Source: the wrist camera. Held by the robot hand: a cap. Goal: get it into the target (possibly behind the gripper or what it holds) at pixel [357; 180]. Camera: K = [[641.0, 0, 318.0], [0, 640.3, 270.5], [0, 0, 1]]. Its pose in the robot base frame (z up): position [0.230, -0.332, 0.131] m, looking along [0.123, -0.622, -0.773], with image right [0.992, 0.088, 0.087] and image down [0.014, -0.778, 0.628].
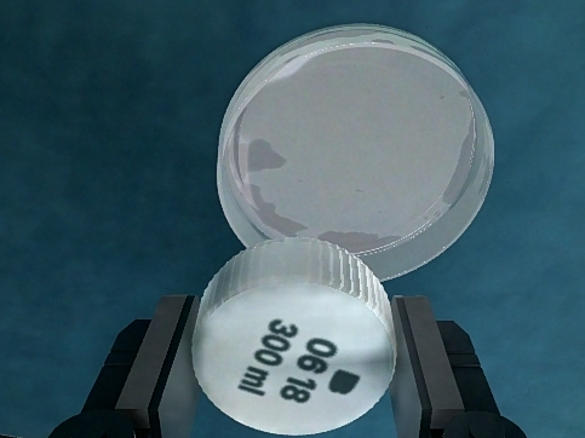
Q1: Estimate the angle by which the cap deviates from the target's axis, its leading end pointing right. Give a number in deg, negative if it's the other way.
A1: +3
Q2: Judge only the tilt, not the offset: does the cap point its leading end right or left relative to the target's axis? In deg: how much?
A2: 3 deg right
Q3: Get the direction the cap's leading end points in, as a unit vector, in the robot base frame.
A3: [0.08, -0.11, -0.99]
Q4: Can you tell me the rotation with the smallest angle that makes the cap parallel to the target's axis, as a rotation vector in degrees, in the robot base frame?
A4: [6, 5, 0]
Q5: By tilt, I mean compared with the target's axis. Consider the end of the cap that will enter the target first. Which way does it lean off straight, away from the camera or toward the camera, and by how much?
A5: Away from the camera, 7°
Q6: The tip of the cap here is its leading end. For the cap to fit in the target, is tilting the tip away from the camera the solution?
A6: No
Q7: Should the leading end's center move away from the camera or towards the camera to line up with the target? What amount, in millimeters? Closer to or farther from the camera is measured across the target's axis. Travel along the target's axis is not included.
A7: 21 mm towards
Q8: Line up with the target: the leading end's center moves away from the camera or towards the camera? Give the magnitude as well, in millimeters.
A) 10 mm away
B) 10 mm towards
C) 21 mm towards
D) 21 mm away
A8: C
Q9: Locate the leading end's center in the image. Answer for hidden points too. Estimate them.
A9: (296, 313)
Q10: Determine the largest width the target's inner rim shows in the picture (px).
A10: 272
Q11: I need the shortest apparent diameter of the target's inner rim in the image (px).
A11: 231
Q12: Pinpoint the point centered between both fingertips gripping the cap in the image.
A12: (295, 347)
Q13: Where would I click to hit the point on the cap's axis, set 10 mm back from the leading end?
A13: (295, 342)
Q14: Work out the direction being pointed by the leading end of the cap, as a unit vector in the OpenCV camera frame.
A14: [-0.01, -0.54, 0.84]
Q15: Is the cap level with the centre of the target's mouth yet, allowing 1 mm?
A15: no
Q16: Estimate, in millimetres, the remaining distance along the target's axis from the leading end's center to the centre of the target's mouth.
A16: 16 mm
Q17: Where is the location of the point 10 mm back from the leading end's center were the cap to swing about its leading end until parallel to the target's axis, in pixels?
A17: (298, 346)
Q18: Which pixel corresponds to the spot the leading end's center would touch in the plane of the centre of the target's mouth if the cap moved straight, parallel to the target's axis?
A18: (291, 267)
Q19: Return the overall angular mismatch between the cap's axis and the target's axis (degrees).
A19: 8
